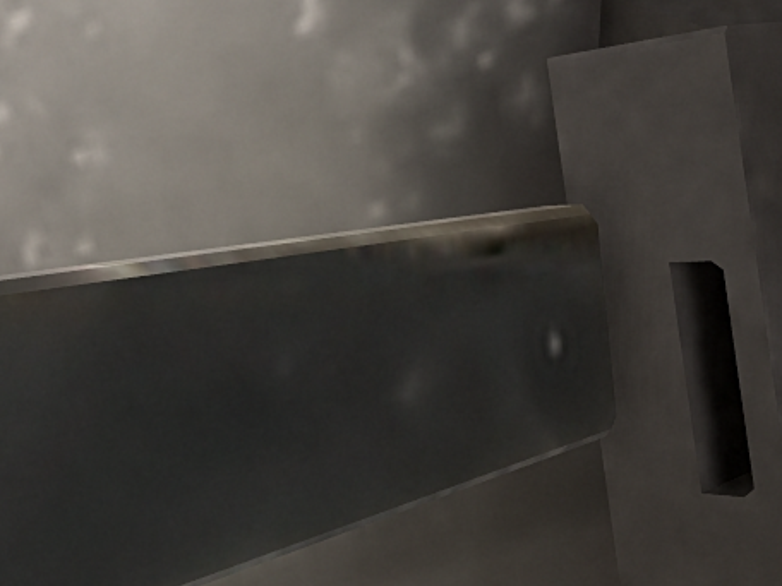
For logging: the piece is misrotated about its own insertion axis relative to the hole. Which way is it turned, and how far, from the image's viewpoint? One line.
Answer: clockwise 2 degrees
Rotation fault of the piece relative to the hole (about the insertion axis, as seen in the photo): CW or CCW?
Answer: CW
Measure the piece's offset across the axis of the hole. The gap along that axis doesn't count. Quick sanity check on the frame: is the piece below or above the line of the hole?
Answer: Above
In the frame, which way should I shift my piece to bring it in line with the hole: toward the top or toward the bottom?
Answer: bottom
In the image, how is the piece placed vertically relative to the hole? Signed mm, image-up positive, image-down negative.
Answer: +9.7 mm
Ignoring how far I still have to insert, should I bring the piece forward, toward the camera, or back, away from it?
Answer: I should bring it forward.
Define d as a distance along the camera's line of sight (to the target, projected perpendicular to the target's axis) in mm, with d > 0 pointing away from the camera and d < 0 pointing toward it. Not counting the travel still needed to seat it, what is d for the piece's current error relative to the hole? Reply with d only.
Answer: 0.8
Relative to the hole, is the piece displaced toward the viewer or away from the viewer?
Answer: Away from the viewer
